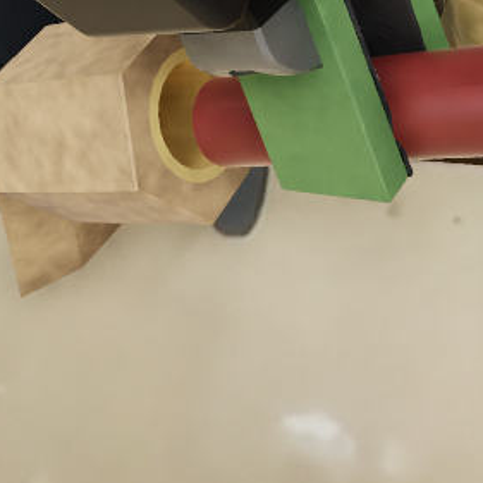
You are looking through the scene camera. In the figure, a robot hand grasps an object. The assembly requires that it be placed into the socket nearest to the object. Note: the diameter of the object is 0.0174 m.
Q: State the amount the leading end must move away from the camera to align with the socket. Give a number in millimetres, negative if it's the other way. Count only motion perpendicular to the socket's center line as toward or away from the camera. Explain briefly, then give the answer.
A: Leading end at (221, 120), socket at (197, 113)
Gap along the axis ≈ 5.7 mm
Pushed straight in, it lands at (200, 122)
Its miss has a component of 1.9 px further from the camera
Scale that way ≈ 3.52 px/mm
Offset = 1.9 / 3.52 = 0.5 mm
Answer: -0.5
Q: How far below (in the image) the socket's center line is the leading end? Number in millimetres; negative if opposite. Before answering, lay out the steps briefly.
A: Leading end at (221, 120), socket at (197, 113)
Gap along the axis ≈ 5.7 mm
Pushed straight in, it lands at (200, 122)
Its miss has a component of 9.3 px toward the bottom of the picture
Scale that way ≈ 5.17 px/mm
Offset = 9.3 / 5.17 = 1.8 mm
Answer: 1.8
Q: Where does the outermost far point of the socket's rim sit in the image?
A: (234, 110)
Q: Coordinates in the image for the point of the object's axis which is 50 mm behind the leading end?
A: (443, 103)
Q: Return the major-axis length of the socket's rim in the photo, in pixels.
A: 113 px
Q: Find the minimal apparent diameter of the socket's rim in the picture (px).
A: 77 px
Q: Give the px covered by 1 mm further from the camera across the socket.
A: 3.5
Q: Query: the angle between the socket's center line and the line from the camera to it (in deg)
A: 46 deg
